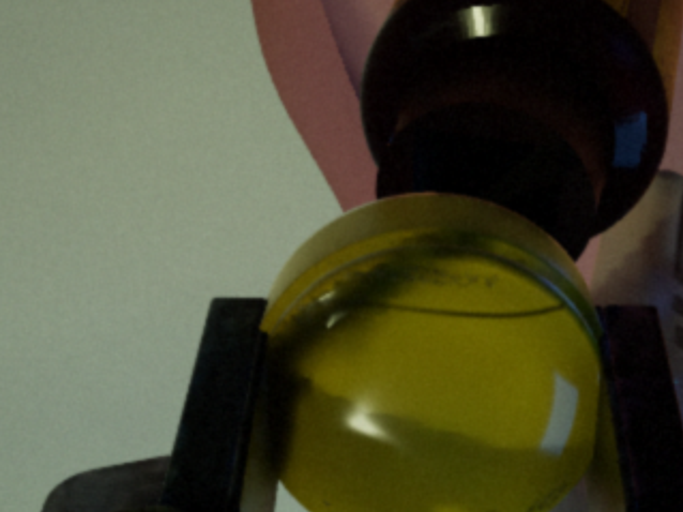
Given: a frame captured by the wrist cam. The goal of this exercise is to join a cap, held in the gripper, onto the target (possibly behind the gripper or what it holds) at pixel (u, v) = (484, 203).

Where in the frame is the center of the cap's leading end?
(430, 348)
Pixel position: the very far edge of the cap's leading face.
(391, 483)
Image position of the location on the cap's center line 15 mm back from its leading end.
(432, 416)
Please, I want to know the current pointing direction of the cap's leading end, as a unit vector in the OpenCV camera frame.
[-0.07, -0.51, 0.86]
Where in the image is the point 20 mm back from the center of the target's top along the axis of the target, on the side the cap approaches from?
(459, 282)
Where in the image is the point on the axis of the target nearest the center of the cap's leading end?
(429, 374)
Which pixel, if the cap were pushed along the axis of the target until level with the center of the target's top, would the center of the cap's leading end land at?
(486, 180)
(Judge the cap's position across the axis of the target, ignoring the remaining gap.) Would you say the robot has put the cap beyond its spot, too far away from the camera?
No
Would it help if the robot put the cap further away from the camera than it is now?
Yes
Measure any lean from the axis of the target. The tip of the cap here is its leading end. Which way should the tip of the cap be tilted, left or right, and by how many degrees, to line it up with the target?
Right, 10 degrees
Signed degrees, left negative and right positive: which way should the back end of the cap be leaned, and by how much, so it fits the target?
-10°
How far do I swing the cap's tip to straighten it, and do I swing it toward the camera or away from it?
10°, toward the camera
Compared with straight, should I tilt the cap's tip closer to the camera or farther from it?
Closer to the camera.
